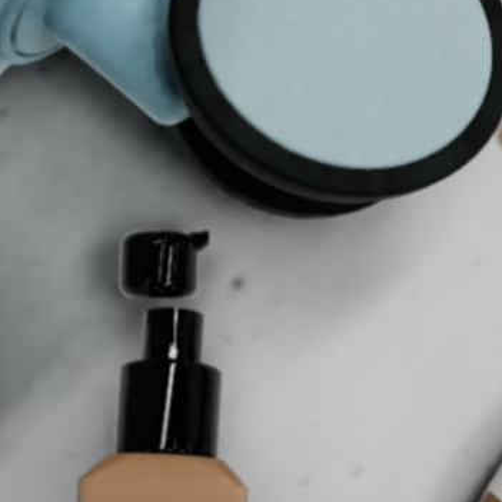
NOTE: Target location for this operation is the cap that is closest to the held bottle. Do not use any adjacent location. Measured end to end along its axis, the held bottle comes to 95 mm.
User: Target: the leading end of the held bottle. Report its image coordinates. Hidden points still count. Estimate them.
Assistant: (174, 315)
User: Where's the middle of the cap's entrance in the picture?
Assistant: (158, 297)
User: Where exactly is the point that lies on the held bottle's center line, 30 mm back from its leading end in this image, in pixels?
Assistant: (165, 474)
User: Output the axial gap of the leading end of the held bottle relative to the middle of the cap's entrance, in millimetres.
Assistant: 3 mm
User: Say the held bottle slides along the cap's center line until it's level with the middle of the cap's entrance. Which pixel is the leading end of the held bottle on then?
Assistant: (174, 297)
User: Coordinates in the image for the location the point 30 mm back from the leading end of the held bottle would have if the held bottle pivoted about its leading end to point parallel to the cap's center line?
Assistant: (169, 471)
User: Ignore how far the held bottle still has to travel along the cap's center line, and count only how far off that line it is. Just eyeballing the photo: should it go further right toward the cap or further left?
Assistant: It should go further left.
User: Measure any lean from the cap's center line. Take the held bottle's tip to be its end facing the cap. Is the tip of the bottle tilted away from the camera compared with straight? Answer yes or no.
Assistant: yes
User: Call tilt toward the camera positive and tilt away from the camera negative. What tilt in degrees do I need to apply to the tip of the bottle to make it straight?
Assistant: +16°
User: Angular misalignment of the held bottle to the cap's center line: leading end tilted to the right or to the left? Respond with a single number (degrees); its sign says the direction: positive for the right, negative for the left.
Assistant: 2
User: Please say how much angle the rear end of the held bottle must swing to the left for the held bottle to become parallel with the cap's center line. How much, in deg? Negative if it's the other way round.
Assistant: -2
